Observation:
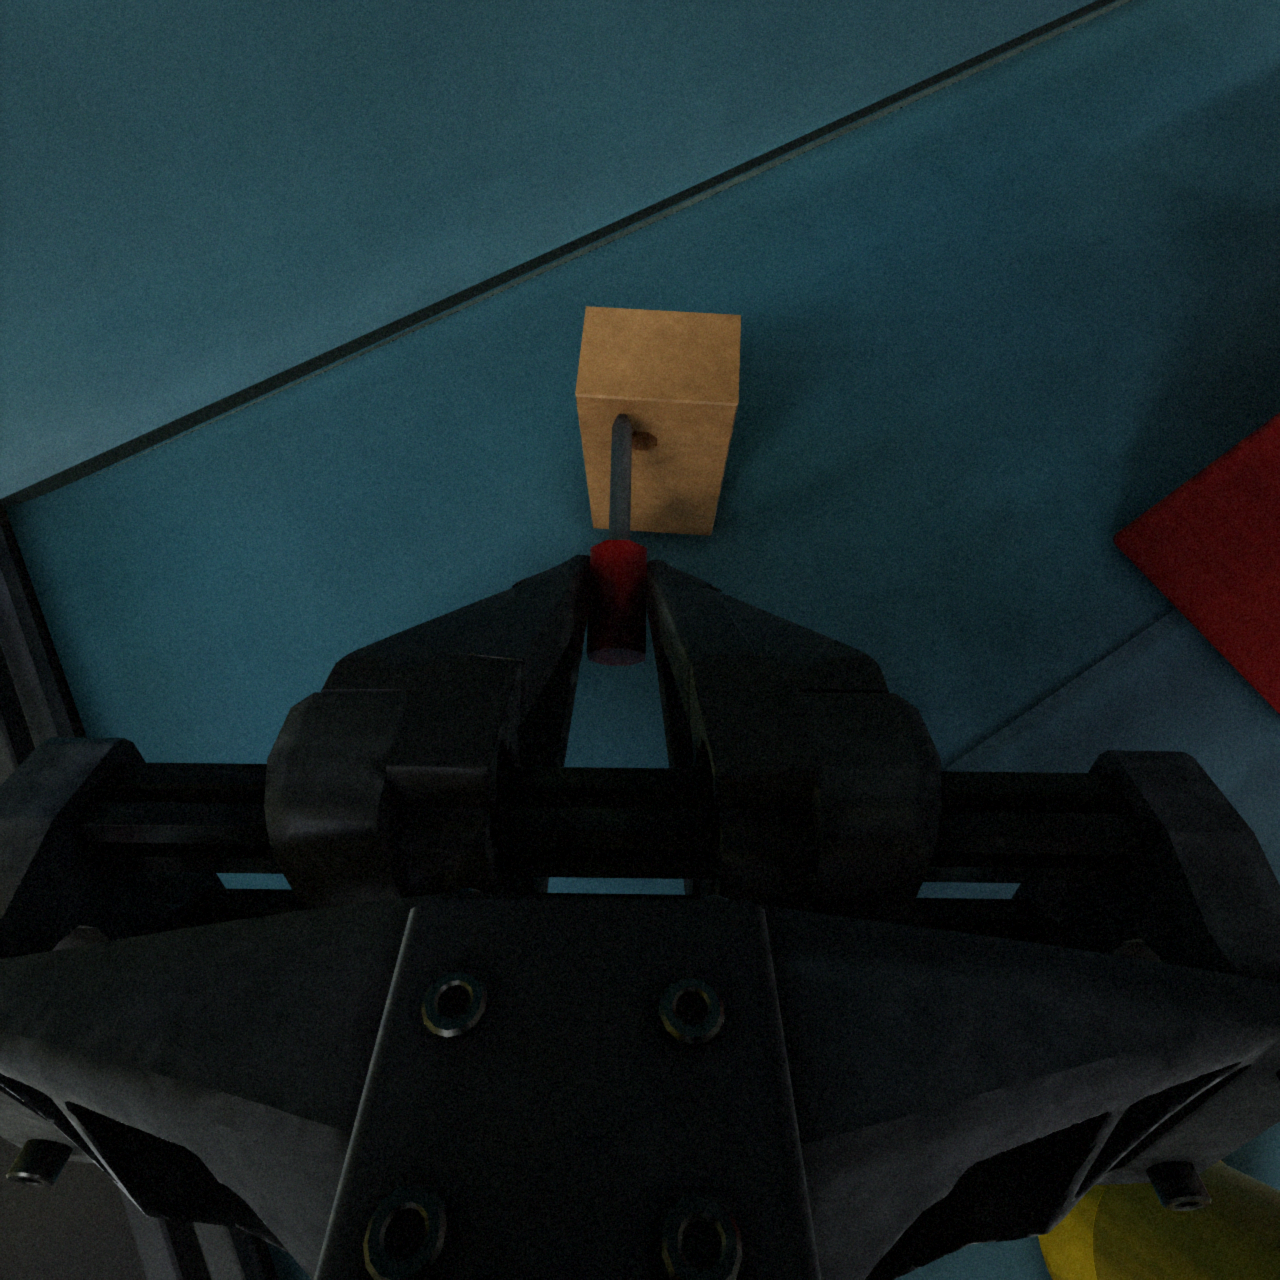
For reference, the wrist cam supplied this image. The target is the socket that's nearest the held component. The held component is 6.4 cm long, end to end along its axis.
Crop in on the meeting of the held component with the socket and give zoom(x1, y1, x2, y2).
zoom(570, 340, 760, 530)
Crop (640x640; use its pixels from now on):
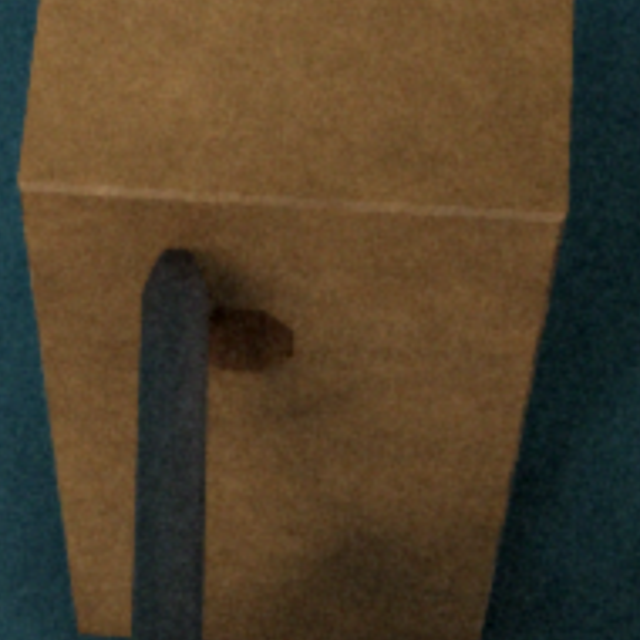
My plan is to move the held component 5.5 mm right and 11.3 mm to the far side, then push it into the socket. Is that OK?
No. Tilt the held component's back end 3 degrees left, pivoting on its leading end. Then make that move, and guide it straight in.
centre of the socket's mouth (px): [241, 341]
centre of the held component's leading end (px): [176, 255]
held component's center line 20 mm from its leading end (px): [170, 488]
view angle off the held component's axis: 53 degrees
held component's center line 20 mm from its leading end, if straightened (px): [154, 487]
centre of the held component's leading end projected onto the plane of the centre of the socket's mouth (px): [177, 244]
